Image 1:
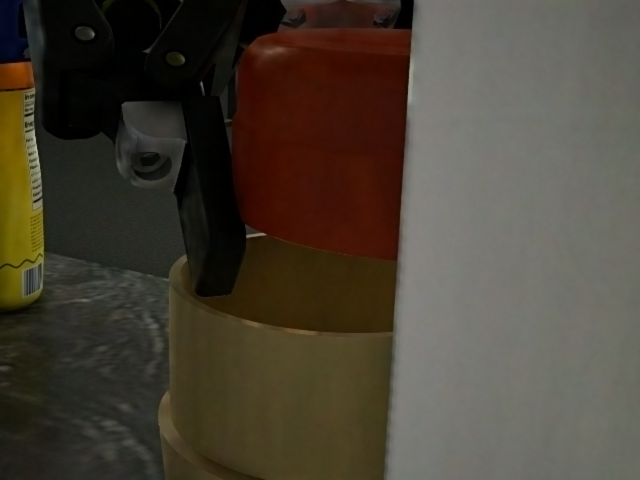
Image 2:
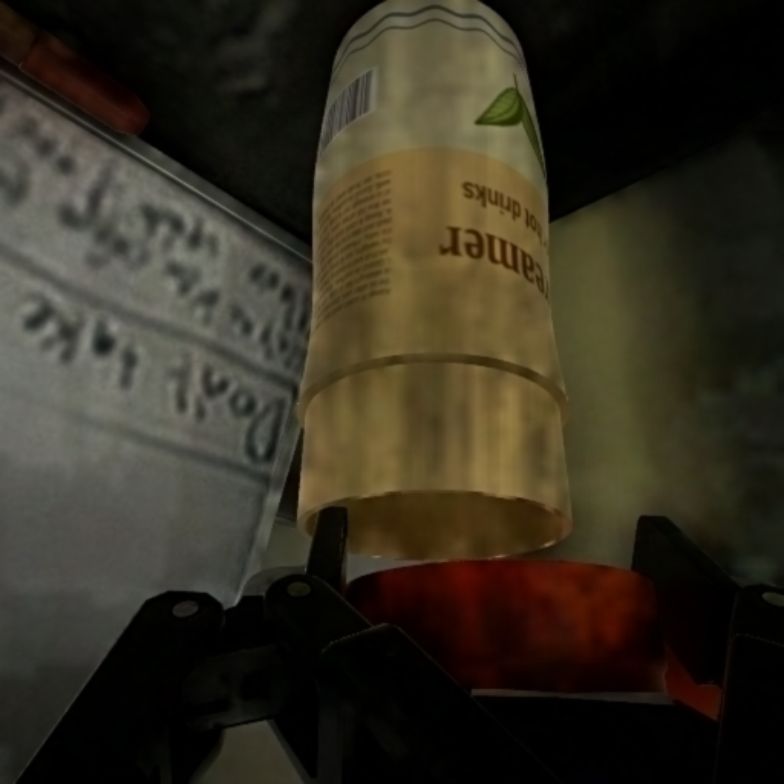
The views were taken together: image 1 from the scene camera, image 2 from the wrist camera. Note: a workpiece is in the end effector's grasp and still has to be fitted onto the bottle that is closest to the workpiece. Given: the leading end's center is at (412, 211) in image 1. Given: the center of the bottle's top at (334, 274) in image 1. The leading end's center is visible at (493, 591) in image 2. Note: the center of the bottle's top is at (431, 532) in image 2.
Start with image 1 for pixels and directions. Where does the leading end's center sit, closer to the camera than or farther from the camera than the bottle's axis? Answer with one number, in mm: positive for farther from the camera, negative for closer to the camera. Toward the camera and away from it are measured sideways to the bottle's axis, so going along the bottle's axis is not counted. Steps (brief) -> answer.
Image 1: leading end at (412, 211), bottle at (334, 274)
Image 2: leading end at (493, 591), bottle at (431, 532)
Let g be the gap along the axis, d the offset away from image 1's camera, and s the offset to the right in image 1
s ≈ 15.3 mm
In image 1 it looks 13.7 mm out along the axis: 0.95 g + 0.31 d - 0.01 s = 13.7
In image 2 it looks 14.1 mm out along the axis: 0.97 g - 0.21 d + 0.12 s = 14.1
Solving: g = 13.4 mm, d = 3.6 mm
Final answer: +3.6
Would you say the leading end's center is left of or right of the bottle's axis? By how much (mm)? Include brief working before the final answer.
Leading end at (412, 211), bottle at (334, 274)
Gap along the axis ≈ 13.5 mm
Pushed straight on, it lands at (408, 273)
Its miss has a component of 73.8 px right
Scale that way ≈ 4.83 px/mm
Offset = 73.8 / 4.83 = 15.3 mm
Final answer: 15.3 mm right
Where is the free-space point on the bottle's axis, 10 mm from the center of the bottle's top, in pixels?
(336, 228)
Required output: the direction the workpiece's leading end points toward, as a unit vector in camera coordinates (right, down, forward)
[-0.04, 0.96, 0.27]
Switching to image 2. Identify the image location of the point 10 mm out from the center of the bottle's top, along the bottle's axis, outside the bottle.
(432, 573)
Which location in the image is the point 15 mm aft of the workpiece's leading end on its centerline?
(497, 657)
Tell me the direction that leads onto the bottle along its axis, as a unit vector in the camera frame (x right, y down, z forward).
[0.01, -0.89, 0.45]
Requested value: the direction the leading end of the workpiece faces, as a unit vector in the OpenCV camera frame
[0.01, -0.89, 0.45]
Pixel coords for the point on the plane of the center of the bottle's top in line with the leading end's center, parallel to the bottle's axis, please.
(490, 537)
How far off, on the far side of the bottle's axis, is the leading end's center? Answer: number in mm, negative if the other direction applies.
+5.0
